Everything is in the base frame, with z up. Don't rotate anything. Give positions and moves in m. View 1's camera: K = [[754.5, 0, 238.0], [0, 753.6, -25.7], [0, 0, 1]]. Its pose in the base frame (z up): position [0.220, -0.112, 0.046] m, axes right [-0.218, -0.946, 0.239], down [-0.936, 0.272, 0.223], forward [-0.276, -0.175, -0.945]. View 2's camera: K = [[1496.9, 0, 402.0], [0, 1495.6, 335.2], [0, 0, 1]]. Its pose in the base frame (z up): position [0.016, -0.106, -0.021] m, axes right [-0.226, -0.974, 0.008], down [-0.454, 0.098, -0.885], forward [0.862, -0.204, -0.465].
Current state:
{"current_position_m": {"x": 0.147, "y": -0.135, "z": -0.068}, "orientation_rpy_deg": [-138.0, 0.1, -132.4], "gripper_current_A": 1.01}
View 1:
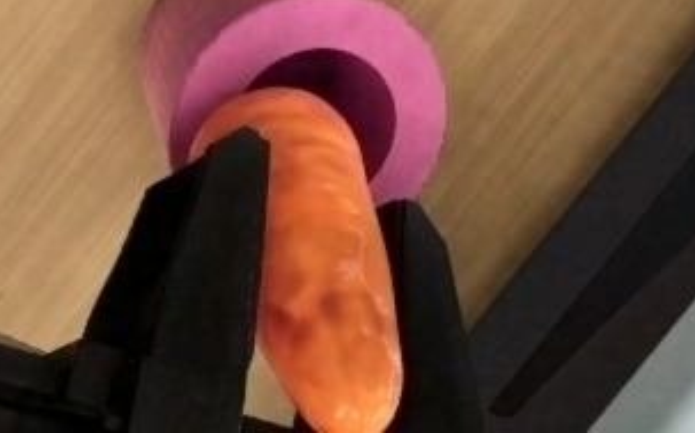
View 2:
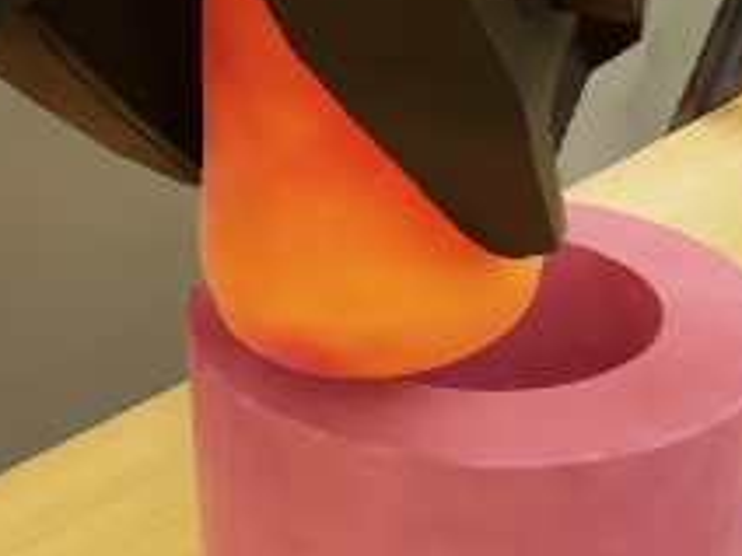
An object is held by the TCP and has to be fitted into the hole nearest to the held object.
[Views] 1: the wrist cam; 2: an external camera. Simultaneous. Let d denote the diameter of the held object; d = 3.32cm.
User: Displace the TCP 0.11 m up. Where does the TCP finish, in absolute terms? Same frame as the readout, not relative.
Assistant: {"x": 0.147, "y": -0.135, "z": 0.042}
